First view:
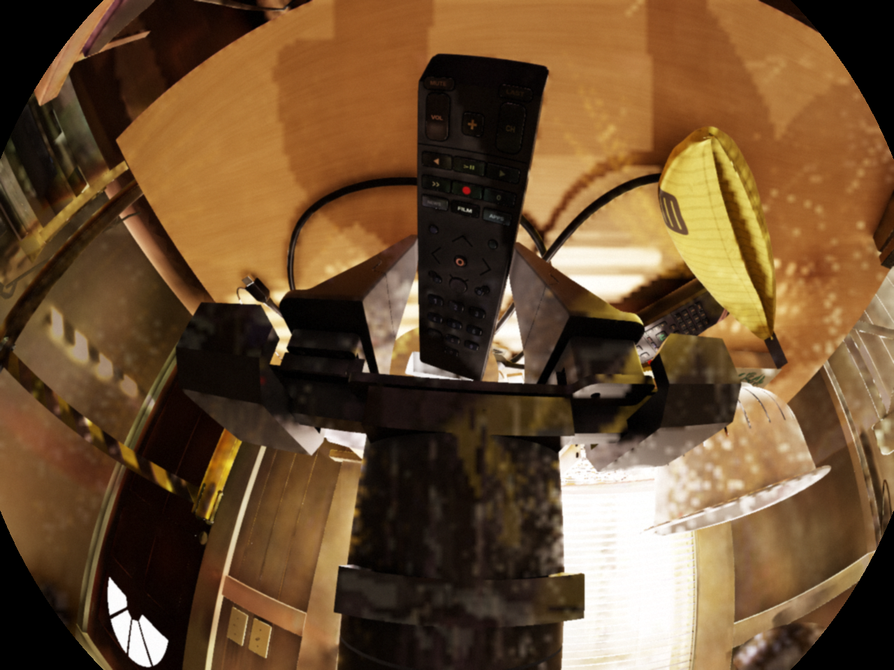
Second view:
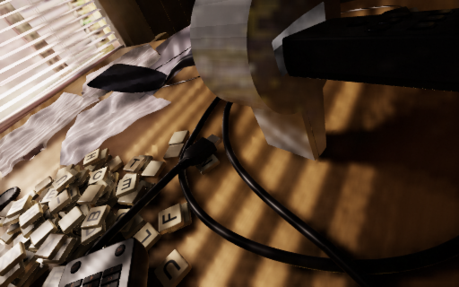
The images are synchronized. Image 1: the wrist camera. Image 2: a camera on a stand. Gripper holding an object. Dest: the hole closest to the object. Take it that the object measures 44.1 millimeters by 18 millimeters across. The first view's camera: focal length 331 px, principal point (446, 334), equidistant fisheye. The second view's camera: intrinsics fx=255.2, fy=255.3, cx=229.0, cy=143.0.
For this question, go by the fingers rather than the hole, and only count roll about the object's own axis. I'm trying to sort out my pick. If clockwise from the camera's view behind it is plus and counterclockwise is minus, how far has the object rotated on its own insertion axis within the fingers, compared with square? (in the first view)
17.9°
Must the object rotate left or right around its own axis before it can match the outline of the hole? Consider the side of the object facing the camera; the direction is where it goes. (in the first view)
Right
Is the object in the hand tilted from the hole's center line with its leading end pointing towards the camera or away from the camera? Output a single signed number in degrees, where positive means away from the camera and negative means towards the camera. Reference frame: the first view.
-0.2
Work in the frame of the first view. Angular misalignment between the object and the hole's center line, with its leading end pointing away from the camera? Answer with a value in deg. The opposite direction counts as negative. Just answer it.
-0.2
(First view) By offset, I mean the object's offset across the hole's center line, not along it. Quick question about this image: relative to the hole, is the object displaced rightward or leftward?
It's displaced rightward.
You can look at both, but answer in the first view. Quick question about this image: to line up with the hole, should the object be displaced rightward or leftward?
It should be displaced leftward.
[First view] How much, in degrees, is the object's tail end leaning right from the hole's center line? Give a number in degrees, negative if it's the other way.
-1.2
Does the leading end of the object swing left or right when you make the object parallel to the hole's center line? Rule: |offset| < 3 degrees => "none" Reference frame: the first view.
none
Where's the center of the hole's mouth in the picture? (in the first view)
(440, 368)
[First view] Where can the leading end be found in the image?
(454, 363)
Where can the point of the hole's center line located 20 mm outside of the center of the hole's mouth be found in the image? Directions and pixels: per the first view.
(442, 351)
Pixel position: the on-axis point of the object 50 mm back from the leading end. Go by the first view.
(459, 312)
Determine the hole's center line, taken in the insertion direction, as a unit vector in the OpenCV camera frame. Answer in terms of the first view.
[-0.07, 0.63, 0.77]
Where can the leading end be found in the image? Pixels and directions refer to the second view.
(307, 45)
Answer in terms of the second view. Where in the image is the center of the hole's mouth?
(302, 38)
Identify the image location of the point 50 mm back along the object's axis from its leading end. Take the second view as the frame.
(431, 44)
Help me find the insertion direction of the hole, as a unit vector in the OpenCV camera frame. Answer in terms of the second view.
[-0.66, -0.27, 0.70]
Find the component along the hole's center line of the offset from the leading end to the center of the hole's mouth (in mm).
8.8 mm
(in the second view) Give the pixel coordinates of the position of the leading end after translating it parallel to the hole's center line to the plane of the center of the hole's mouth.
(293, 45)
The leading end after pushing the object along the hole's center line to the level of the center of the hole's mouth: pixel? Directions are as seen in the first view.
(452, 370)
